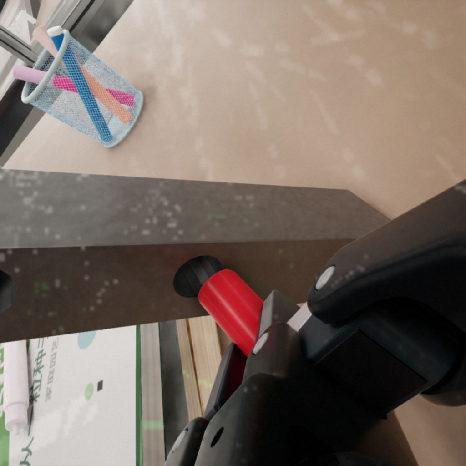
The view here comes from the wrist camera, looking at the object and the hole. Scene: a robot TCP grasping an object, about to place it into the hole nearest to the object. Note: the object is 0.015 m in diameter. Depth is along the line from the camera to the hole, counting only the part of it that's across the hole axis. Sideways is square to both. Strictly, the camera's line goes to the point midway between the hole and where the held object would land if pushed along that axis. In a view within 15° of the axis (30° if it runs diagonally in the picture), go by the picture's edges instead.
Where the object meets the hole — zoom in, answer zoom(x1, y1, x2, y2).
zoom(120, 220, 270, 370)
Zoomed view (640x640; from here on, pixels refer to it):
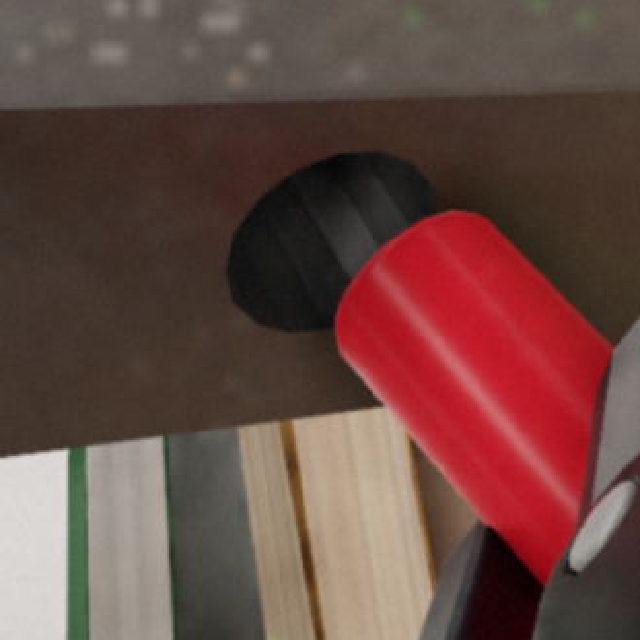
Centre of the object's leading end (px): [407, 278]
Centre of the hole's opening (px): [334, 244]
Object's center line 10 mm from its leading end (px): [488, 367]
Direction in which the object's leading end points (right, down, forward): [-0.62, -0.59, 0.53]
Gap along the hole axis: 4 mm
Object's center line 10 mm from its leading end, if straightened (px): [462, 365]
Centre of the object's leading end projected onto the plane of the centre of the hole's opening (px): [388, 249]
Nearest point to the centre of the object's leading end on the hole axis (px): [352, 274]
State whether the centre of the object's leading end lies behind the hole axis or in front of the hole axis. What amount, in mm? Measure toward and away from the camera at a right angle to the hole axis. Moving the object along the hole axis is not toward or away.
Behind, 4 mm
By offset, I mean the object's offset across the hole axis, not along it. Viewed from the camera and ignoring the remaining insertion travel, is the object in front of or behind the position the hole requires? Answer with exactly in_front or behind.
behind
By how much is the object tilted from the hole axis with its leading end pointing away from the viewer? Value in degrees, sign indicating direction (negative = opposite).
-13.4
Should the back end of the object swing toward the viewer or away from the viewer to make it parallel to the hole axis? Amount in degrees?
Toward, 13.4°
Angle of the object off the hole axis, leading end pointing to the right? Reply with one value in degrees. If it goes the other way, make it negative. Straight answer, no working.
-8.8
